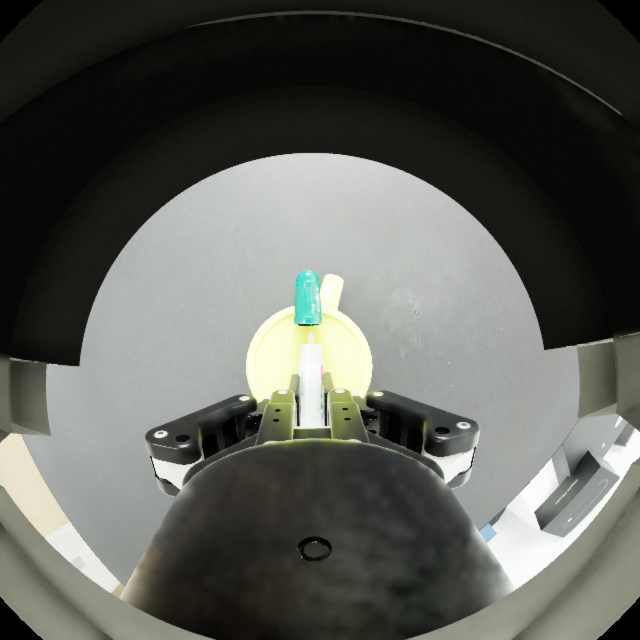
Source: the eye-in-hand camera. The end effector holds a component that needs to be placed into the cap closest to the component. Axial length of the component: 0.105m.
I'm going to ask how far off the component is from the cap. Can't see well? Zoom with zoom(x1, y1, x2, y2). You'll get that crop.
zoom(260, 300, 380, 420)
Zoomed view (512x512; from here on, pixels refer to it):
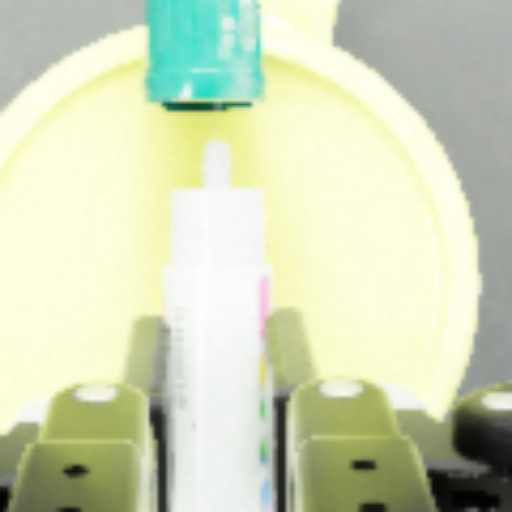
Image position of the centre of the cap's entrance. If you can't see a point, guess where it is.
(204, 105)
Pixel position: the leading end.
(216, 139)
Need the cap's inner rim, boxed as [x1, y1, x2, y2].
[154, 100, 255, 110]
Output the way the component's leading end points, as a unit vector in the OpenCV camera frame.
[-0.02, -0.99, 0.11]
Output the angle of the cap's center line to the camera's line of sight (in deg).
84°
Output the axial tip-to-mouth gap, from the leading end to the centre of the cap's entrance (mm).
4.9 mm
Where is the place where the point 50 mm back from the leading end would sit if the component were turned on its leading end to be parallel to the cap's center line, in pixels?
(223, 474)
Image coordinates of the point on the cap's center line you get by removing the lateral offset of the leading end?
(205, 138)
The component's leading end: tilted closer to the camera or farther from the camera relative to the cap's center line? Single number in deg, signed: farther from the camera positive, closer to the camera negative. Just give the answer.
0
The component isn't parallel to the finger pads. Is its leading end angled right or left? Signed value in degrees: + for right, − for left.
0
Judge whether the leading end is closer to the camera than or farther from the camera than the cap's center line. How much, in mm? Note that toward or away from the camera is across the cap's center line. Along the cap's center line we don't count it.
Unclear from this view: probably between 4.0 mm closer and 23.0 mm farther. A closer look or another angle would help.
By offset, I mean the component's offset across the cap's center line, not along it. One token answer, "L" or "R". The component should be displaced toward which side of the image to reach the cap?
L
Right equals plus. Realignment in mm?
-1.6 mm
